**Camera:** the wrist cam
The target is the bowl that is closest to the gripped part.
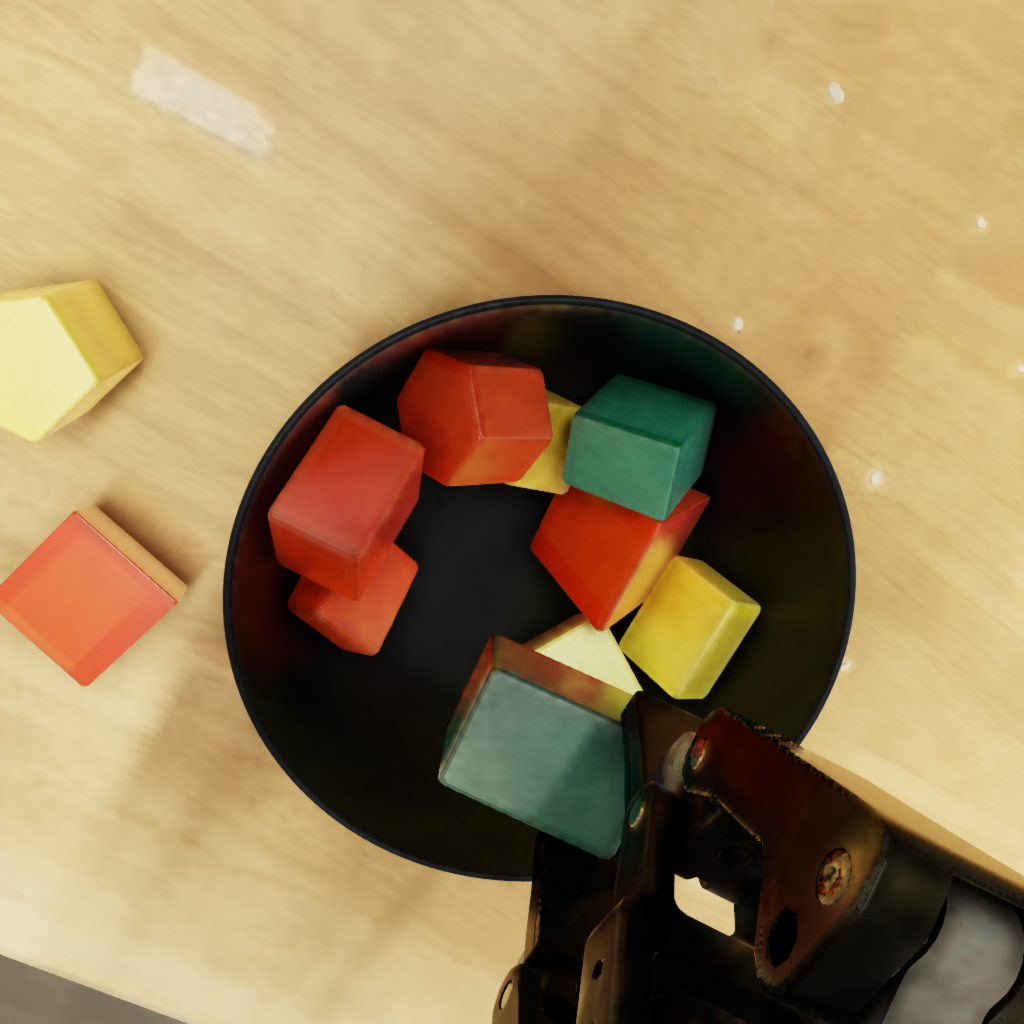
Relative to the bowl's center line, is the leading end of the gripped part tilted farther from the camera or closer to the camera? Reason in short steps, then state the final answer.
If it were straight, the gripped part would be seen about 31° from end-on
It's seen about 17° from end-on
Its back end leans 31 - 17 = 14° closer to the camera, so its leading end points farther from the camera
=> Farther

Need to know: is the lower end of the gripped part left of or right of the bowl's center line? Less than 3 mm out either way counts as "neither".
Left

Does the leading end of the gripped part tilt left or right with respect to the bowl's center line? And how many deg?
Right, 1 degree

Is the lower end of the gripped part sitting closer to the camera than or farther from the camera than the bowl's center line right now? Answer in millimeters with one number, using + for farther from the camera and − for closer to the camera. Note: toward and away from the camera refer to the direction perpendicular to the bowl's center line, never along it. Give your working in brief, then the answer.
Leading end at [544, 713], bowl at [546, 619]
Gap along the axis ≈ 29.9 mm
Pushed straight in, it lands at [533, 657]
Its miss has a component of 34.9 px farther from the camera
Scale that way ≈ 3.34 px/mm
Offset = 34.9 / 3.34 = 10.4 mm
=> 10.4

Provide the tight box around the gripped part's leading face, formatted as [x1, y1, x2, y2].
[445, 628, 644, 797]

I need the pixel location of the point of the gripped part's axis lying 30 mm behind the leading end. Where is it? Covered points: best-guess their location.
[550, 755]

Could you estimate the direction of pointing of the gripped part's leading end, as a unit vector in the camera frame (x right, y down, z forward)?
[0.00, -0.09, 1.00]

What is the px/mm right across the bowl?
3.7

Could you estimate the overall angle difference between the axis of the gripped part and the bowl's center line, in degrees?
14 degrees
